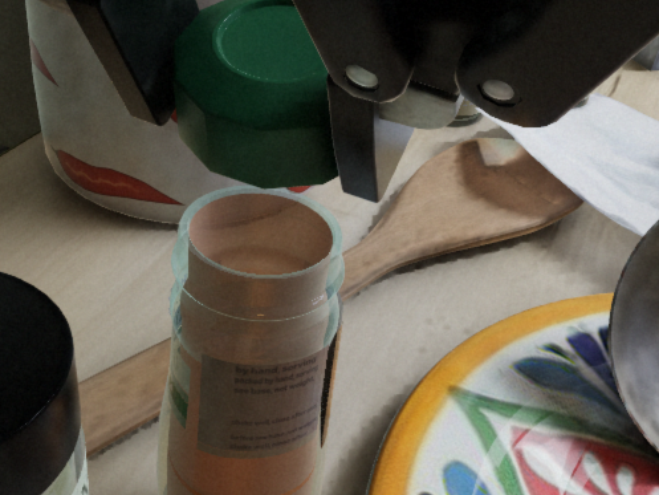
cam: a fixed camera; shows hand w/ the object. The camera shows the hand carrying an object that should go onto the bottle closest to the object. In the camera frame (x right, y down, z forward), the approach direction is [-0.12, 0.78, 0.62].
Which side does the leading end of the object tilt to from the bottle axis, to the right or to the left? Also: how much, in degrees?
5.5 deg right
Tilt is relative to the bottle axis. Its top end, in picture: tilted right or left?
left
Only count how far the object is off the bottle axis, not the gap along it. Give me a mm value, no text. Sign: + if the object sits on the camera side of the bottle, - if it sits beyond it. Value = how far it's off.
-1.9
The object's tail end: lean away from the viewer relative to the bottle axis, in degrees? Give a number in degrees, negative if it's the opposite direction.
-15.0
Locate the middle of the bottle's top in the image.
(261, 228)
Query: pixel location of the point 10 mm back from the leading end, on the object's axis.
(281, 71)
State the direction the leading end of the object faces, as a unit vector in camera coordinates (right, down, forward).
[-0.01, 0.59, 0.80]
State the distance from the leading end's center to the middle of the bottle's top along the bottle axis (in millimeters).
26.5
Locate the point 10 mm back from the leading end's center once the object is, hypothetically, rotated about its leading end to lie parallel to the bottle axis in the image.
(287, 64)
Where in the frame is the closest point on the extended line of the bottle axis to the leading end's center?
(271, 115)
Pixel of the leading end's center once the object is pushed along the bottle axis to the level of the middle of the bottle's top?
(271, 224)
